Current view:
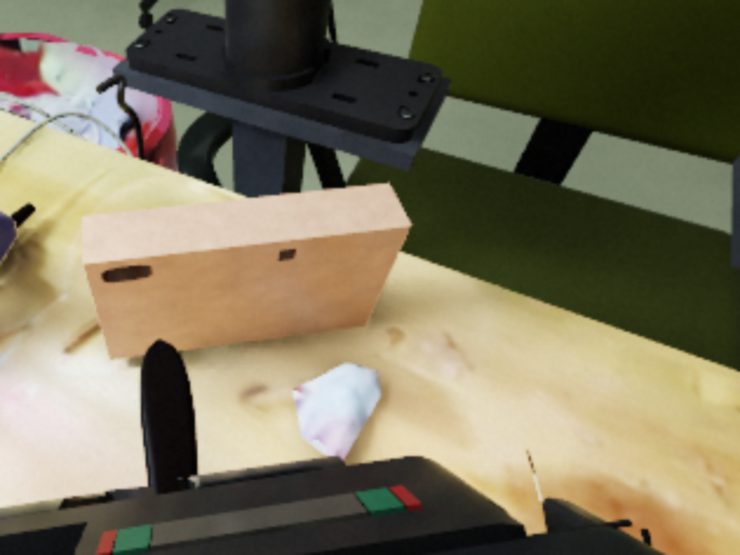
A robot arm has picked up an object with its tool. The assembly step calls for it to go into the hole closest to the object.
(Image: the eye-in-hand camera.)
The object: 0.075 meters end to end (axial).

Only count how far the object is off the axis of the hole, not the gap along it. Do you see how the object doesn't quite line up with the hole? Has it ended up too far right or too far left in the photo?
It's ended up too far right.
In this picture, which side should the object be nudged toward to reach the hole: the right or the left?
It should be nudged toward the left.
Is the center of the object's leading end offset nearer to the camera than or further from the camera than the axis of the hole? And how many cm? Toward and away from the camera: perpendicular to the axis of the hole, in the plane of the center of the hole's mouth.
0.2 cm nearer
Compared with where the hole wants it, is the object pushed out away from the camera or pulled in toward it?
Pulled in
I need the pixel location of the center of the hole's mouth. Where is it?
[127, 273]
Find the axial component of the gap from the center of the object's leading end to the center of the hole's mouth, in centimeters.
3.1
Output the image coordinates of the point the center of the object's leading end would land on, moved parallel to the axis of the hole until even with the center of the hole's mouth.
[151, 267]
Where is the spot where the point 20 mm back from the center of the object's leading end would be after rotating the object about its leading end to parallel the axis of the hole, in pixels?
[166, 401]
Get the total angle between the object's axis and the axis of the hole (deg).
3
